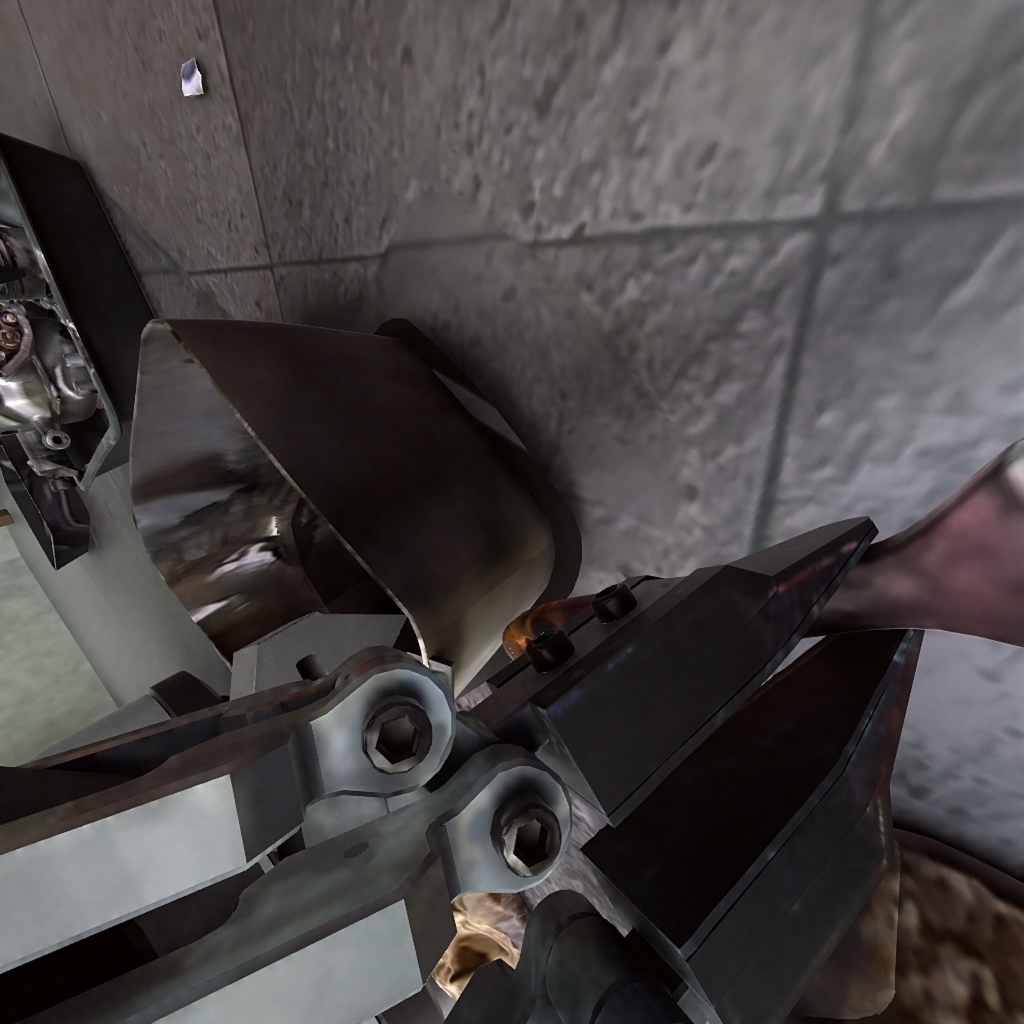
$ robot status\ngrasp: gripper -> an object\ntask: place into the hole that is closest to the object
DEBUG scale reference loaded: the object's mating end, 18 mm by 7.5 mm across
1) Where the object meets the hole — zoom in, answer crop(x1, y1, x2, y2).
crop(180, 500, 540, 860)
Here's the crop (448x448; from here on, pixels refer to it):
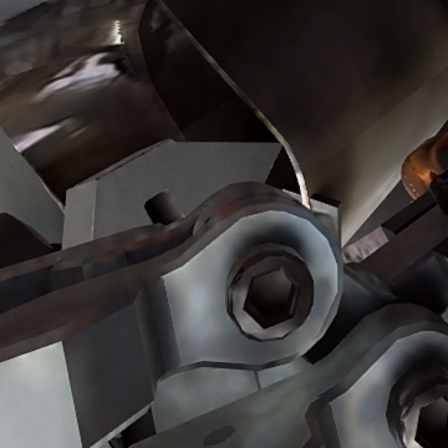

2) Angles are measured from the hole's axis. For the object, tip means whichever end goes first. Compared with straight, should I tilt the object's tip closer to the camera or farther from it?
Closer to the camera.

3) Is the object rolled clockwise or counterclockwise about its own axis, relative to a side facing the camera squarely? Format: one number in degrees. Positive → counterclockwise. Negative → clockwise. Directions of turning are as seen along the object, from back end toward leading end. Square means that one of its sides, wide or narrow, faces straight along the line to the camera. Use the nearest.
26

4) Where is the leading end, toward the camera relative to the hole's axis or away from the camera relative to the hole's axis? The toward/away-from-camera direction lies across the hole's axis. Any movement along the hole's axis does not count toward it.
Toward

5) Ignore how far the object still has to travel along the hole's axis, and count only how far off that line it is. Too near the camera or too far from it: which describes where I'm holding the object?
Too near the camera.

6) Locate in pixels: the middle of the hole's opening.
(168, 218)

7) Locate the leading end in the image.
(413, 179)

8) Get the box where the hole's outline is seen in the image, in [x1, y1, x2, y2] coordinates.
[142, 187, 194, 250]

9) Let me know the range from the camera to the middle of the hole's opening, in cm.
30.5 cm

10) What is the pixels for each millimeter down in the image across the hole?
2.3

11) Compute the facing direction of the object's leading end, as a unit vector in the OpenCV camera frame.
[-0.54, 0.30, 0.78]

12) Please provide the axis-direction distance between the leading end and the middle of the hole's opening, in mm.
172.7 mm

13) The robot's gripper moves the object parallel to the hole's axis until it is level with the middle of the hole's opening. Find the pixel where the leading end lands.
(161, 220)

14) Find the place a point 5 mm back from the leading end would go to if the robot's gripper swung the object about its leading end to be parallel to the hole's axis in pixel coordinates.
(427, 177)
